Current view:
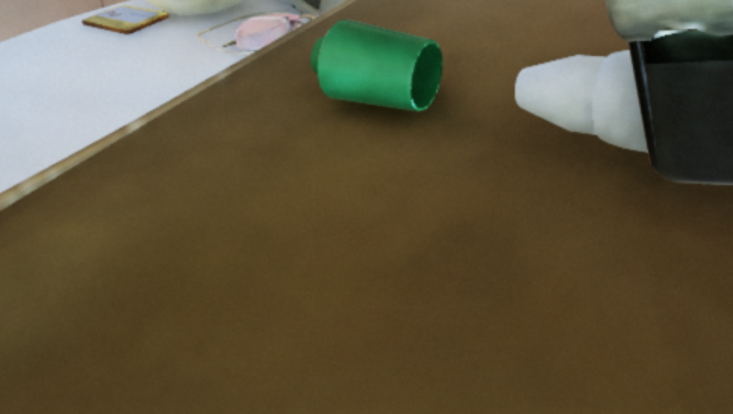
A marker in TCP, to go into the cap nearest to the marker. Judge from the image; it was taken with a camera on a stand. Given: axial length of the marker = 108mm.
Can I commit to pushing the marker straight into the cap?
No. Tilt the marker's back end 4° toward the bottom of the picture and 9° to the far side, pivoting on its leading end. Move the marker 1.5 mm toward the bottom of the picture and 3.6 mm to the far side. Then push it straight in.
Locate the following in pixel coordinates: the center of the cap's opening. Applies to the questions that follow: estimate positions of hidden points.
(426, 76)
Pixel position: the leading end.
(524, 87)
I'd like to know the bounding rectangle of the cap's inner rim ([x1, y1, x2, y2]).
[411, 43, 441, 108]
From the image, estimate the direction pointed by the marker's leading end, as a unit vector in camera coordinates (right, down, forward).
[-0.69, -0.10, 0.71]
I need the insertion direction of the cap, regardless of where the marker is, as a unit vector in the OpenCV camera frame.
[-0.78, -0.19, 0.59]
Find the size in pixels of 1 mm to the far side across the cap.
1.9
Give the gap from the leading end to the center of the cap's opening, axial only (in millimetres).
22.6
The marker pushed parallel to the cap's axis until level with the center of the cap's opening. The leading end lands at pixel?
(421, 68)
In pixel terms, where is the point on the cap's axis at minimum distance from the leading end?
(528, 96)
